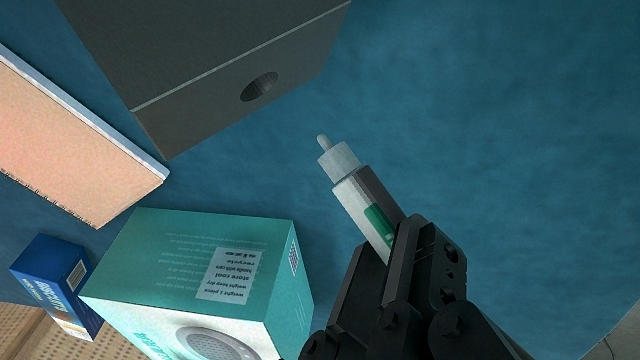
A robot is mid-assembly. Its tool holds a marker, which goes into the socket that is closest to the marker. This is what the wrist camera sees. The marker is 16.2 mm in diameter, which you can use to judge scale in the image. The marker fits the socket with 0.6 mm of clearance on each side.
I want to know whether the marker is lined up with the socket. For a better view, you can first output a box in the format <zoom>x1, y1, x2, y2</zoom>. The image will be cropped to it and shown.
<zoom>150, 10, 450, 310</zoom>
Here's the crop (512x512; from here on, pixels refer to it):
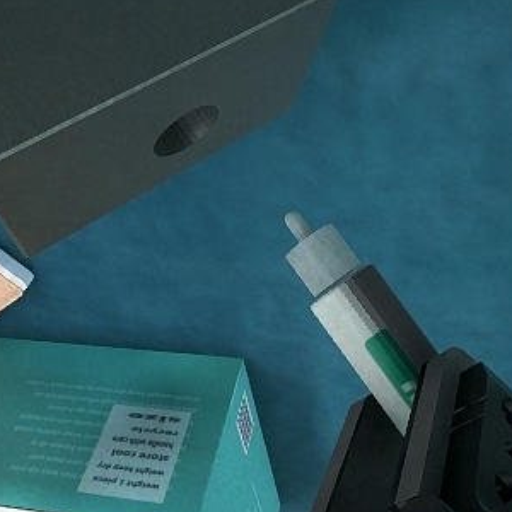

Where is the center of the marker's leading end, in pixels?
[288, 212]

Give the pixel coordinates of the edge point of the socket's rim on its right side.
[218, 108]

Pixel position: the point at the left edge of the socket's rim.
[155, 154]

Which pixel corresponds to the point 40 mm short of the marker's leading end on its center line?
[399, 364]

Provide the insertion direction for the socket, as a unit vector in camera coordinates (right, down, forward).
[-0.58, -0.81, 0.06]

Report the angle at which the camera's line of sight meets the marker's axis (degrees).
80°

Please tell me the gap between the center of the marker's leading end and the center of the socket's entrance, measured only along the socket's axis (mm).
28.5 mm

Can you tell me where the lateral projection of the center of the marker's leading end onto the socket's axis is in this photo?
[260, 234]

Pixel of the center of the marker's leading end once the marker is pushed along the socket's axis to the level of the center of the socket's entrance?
[212, 107]

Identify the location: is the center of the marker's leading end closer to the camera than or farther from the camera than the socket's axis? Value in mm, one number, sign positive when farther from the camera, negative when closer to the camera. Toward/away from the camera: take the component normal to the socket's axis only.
-2.3

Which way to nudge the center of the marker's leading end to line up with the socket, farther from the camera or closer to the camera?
Farther
